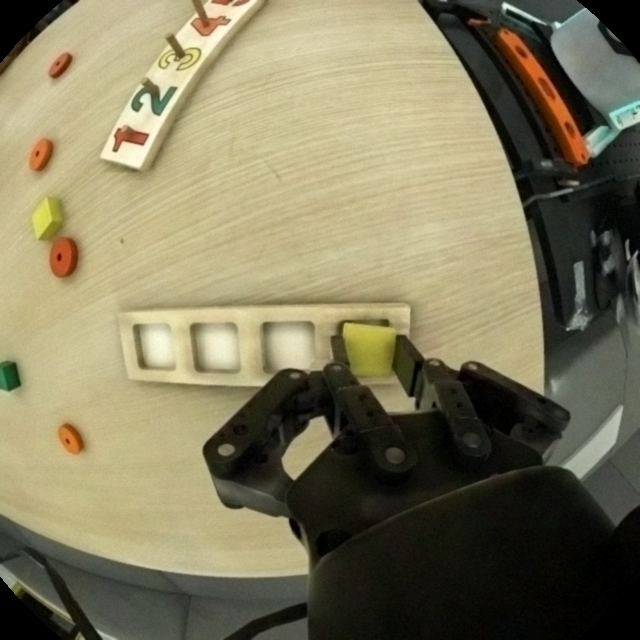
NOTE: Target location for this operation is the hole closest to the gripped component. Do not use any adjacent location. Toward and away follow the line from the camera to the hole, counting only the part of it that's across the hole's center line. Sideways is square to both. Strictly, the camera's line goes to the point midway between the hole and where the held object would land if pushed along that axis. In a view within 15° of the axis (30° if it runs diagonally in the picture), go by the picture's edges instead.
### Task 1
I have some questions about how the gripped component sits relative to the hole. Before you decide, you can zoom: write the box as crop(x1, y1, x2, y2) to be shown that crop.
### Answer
crop(300, 300, 400, 400)
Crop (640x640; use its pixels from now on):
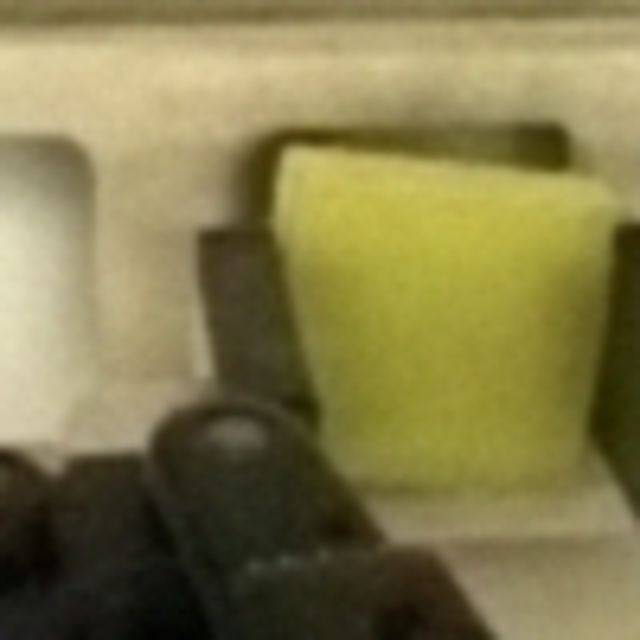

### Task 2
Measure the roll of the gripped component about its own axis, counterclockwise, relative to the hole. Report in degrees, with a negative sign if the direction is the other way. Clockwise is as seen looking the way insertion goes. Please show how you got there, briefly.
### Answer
Across its leading end, its midline runs from (259, 290) to (572, 319)
Matched to the hole, that would run from (257, 311) to (575, 298)
So it's rolled about 8° clockwise
Answer: -8

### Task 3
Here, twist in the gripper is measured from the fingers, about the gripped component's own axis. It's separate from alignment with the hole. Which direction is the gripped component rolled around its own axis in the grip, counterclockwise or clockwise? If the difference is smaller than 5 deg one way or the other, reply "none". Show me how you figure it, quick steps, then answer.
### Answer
Across its leading end, its midline runs from (259, 290) to (572, 319)
Square in the fingers, that would run from (258, 309) to (575, 300)
So it's rolled about 7° clockwise
Answer: Clockwise

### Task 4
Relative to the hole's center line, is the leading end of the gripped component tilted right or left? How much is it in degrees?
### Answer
Left, 1 deg
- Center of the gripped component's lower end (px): (419, 305)
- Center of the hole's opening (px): (420, 299)
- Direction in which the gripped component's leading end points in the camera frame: [-0.05, -0.22, 0.97]
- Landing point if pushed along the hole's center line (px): (405, 282)
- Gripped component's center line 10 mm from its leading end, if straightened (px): (436, 334)
